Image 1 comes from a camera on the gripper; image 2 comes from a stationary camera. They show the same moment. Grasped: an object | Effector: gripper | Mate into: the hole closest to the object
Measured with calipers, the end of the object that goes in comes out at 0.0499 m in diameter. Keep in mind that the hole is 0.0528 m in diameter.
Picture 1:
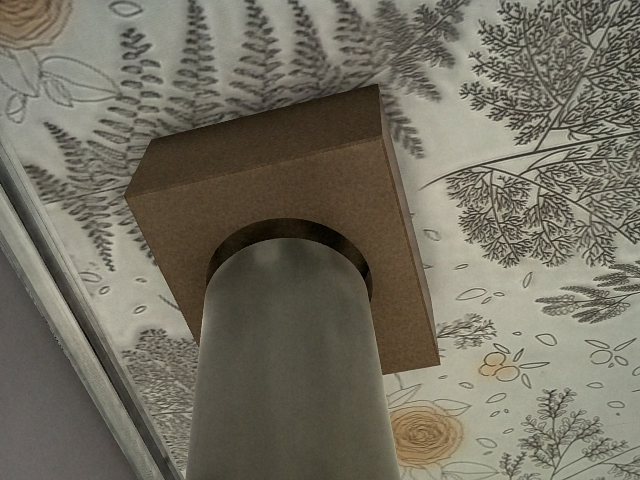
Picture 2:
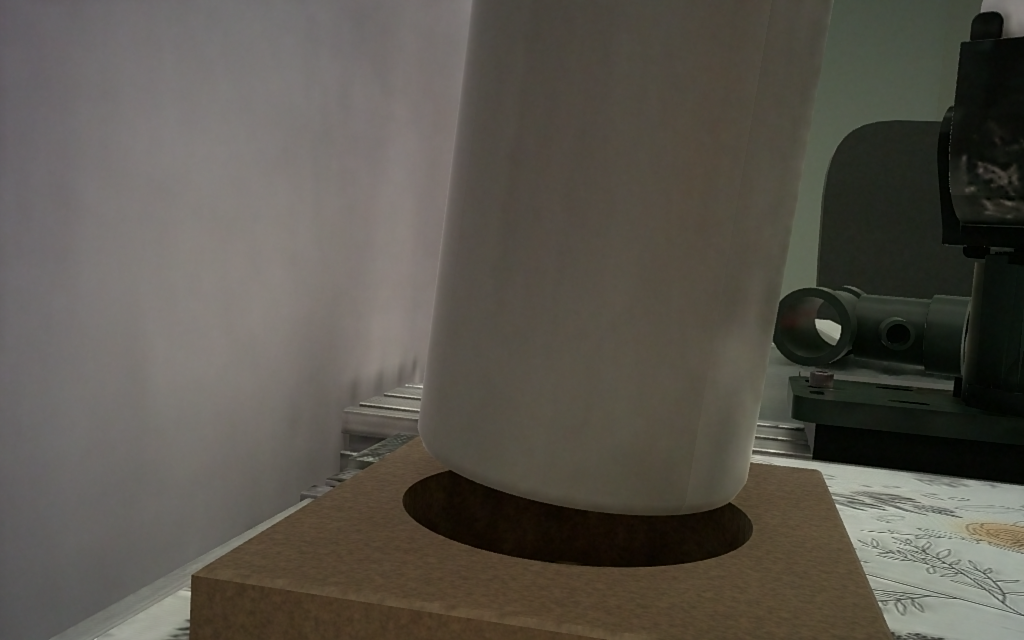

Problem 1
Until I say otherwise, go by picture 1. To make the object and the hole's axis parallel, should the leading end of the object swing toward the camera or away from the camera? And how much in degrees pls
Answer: 0°

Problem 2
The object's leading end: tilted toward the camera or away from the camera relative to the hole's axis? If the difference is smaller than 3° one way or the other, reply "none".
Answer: none

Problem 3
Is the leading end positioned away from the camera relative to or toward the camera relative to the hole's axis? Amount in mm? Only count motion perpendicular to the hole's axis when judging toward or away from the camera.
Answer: Toward, 0.5 mm

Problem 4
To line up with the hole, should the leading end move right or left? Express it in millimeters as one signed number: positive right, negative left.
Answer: 0.3

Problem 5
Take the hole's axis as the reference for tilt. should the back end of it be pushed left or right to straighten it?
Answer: left
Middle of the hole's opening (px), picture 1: [289, 288]
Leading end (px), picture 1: [286, 301]
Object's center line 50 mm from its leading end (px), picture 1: [291, 429]
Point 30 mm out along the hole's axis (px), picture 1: [282, 353]
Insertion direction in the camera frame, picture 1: [0.03, -0.56, 0.82]
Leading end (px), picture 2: [578, 456]
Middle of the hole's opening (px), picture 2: [575, 505]
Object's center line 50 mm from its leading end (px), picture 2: [629, 126]
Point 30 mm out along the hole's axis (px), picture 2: [589, 310]
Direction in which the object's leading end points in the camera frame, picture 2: [-0.14, 0.98, 0.14]
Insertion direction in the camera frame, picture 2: [-0.06, 0.99, 0.09]
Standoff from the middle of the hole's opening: 7.5 mm
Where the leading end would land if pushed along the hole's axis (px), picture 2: [575, 504]
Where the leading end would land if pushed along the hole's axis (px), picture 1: [288, 286]

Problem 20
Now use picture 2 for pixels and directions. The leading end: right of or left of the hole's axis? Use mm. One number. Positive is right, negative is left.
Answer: 0.0
